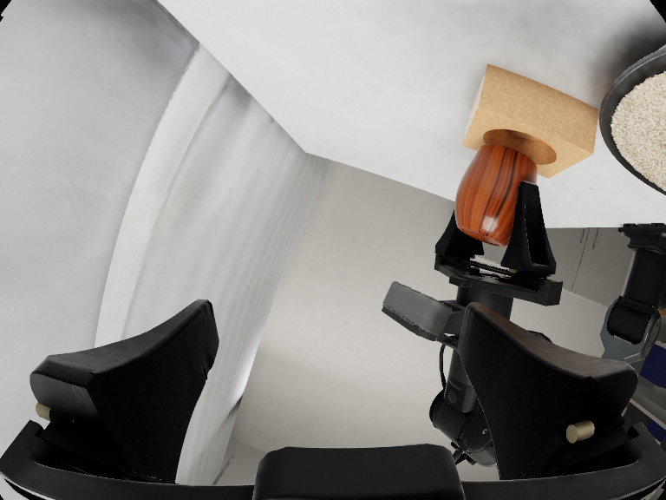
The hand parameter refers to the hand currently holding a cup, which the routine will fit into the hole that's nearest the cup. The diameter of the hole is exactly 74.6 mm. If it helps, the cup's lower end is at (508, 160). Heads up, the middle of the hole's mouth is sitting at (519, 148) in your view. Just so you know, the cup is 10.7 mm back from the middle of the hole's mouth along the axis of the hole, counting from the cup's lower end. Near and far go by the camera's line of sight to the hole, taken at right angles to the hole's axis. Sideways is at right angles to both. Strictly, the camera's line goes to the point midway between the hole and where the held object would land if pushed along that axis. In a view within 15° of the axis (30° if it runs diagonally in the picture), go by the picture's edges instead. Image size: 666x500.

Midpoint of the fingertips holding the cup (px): (496, 189)
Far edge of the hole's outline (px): (516, 160)
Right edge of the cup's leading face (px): (537, 171)
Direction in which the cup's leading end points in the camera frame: [0.39, -0.92, -0.06]
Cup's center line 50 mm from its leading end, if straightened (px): (495, 208)
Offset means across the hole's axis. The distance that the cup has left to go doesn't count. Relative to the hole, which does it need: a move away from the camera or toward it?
toward
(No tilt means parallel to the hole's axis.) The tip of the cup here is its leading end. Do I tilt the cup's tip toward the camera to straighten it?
Yes.
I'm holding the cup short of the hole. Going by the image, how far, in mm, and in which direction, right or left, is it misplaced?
8.5 mm, left
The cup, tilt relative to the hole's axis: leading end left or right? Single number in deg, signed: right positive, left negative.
3.2
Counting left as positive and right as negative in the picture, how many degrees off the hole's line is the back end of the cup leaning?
3.2°
